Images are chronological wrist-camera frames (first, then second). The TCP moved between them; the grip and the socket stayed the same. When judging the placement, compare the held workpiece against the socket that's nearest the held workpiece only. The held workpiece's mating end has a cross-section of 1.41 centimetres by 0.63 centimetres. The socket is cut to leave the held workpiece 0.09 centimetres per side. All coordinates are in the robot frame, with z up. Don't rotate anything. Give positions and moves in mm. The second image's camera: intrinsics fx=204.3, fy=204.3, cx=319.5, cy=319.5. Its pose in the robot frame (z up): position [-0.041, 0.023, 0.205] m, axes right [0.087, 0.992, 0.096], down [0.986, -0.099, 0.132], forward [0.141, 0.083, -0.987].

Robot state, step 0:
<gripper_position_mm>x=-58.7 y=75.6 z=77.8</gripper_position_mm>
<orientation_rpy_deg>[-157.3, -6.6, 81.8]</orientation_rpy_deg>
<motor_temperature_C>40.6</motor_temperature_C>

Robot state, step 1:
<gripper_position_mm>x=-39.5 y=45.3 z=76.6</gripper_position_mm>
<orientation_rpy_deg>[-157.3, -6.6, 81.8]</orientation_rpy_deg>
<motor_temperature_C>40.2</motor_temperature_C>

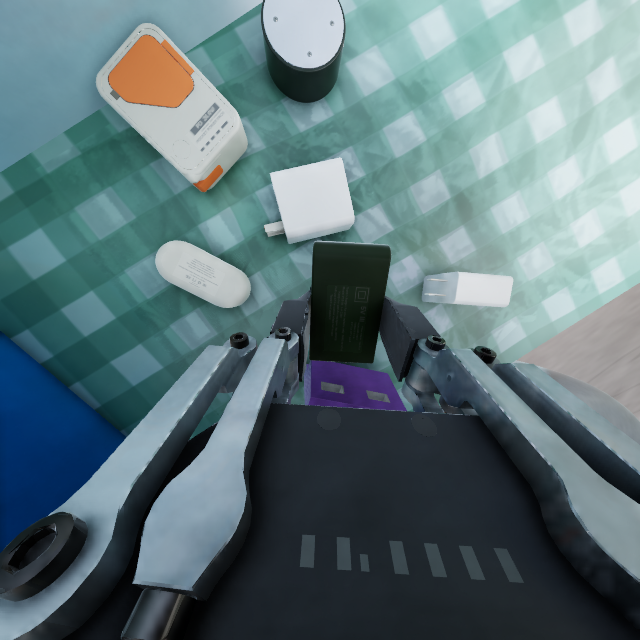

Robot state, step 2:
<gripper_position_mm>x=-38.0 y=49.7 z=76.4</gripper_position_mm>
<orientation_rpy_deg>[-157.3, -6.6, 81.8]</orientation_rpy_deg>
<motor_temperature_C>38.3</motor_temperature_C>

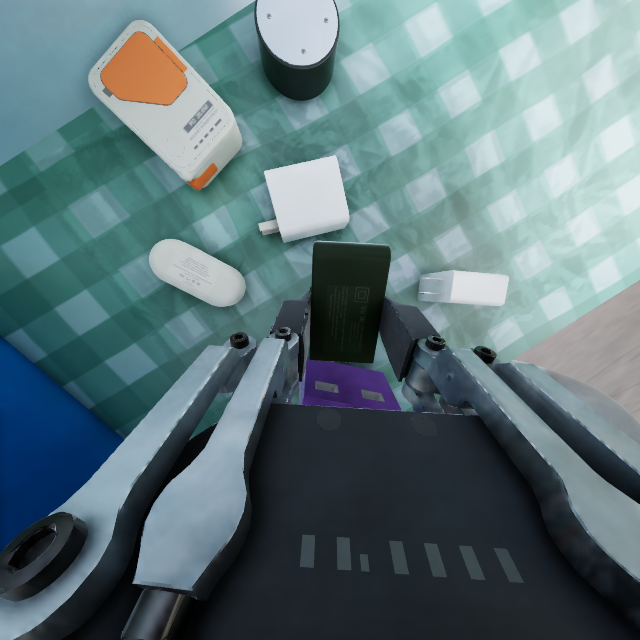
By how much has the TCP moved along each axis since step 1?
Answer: x=1.5 y=4.4 z=-0.2
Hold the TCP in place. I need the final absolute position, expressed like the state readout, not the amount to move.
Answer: x=-38.0 y=49.7 z=76.4
